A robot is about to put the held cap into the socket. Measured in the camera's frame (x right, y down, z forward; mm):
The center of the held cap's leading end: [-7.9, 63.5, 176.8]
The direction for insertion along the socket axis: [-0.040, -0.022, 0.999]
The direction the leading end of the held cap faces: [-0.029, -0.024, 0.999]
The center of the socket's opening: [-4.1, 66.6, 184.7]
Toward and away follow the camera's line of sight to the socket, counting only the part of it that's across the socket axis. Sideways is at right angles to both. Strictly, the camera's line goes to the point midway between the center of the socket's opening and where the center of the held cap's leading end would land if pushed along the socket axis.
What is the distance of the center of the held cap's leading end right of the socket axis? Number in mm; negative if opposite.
-4
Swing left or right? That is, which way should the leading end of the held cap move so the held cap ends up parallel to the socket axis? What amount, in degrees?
Left, 1 degree
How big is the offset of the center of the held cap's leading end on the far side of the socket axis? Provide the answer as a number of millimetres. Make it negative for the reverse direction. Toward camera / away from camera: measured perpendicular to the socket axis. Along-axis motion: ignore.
-3
